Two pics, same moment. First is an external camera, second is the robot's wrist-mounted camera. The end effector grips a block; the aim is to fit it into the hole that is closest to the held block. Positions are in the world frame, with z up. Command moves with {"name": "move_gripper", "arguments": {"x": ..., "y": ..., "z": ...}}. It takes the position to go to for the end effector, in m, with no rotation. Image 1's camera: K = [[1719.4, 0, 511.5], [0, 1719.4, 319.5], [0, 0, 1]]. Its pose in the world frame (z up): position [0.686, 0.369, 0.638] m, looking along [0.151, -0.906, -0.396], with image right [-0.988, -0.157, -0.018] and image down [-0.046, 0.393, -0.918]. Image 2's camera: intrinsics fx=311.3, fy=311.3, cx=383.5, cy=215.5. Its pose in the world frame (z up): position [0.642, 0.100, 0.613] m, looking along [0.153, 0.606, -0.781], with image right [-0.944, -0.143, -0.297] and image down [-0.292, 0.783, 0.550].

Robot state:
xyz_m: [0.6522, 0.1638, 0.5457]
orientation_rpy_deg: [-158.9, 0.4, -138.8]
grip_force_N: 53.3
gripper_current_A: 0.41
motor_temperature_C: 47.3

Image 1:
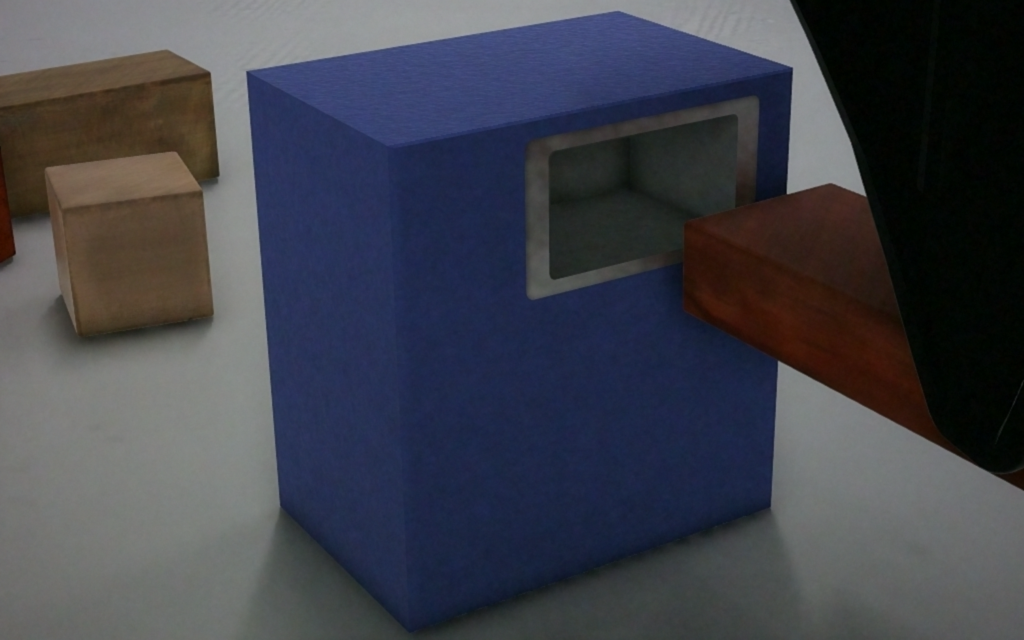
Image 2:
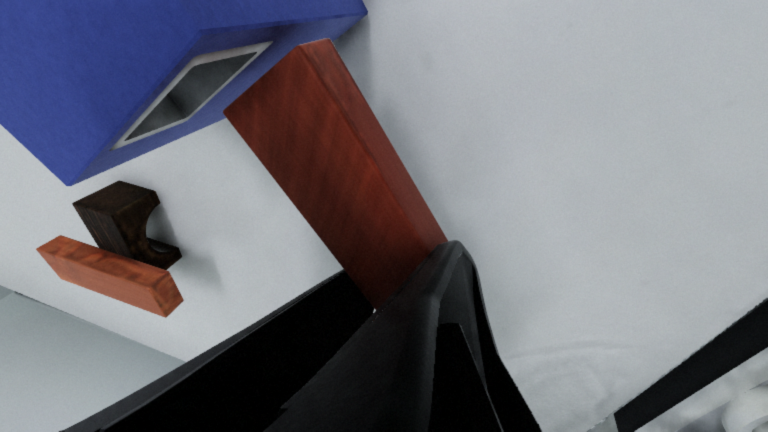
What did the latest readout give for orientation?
[-158.9, 0.4, -138.8]
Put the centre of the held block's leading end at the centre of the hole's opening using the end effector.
{"name": "move_gripper", "arguments": {"x": 0.6687, "y": 0.1705, "z": 0.5553}}
